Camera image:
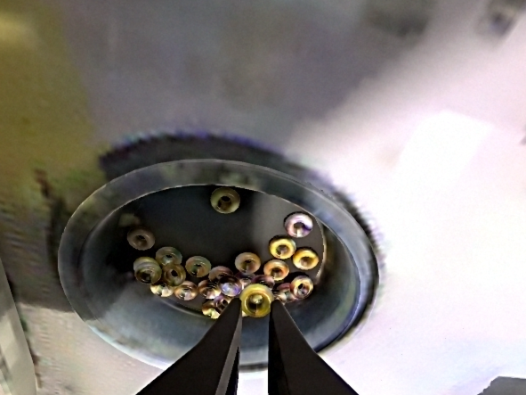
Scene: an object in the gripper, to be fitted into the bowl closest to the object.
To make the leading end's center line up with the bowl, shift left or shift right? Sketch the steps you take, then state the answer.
Leading end at (256, 297), bowl at (220, 301)
Gap along the axis ≈ 11.7 mm
Pushed straight in, it lands at (257, 271)
Its miss has a component of 34.4 px right
Scale that way ≈ 2.75 px/mm
Offset = 34.4 / 2.75 = 12.5 mm
Answer: left
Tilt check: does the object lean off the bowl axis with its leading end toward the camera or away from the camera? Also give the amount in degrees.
away, 23°
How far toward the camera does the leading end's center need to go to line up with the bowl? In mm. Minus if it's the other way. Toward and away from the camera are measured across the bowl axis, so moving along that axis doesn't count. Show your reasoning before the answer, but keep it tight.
Leading end at (256, 297), bowl at (220, 301)
Gap along the axis ≈ 11.7 mm
Pushed straight in, it lands at (257, 271)
Its miss has a component of 32.9 px toward the camera
Scale that way ≈ 1.85 px/mm
Offset = 32.9 / 1.85 = 17.8 mm
Answer: -17.8
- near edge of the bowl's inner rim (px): (226, 185)
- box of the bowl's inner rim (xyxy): [77, 184, 359, 373]
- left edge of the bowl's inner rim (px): (80, 290)
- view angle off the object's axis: 27°
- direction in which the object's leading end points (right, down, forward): [0.01, -0.24, 0.97]
